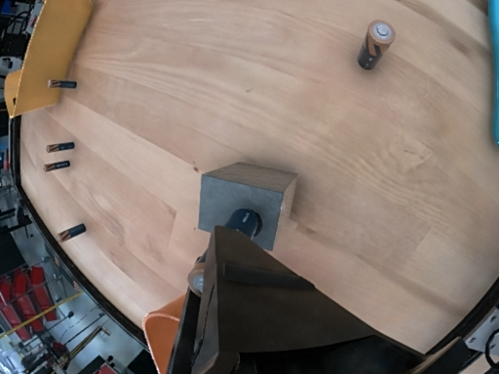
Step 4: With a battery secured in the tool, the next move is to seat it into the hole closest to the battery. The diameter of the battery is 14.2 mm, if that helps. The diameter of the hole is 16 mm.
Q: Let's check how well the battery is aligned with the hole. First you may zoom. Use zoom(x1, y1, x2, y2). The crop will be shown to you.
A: zoom(190, 170, 290, 270)
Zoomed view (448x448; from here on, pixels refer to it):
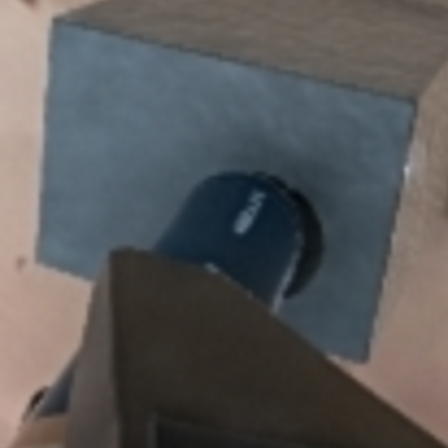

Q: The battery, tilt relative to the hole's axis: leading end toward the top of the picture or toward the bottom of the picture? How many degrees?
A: 4.4 degrees up

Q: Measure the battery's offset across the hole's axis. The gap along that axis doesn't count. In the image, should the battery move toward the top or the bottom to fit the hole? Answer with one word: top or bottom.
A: bottom

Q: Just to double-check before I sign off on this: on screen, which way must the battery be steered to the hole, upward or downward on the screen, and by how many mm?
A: Downward, 2.6 mm

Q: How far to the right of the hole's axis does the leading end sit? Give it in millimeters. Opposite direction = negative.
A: -0.5
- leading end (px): [242, 228]
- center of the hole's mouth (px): [257, 238]
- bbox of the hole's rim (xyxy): [193, 172, 324, 301]
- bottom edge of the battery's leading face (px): [243, 283]
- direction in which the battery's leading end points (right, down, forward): [0.23, -0.30, 0.93]
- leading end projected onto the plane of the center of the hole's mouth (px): [253, 216]
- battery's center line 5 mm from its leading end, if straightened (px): [226, 244]
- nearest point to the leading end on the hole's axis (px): [246, 250]
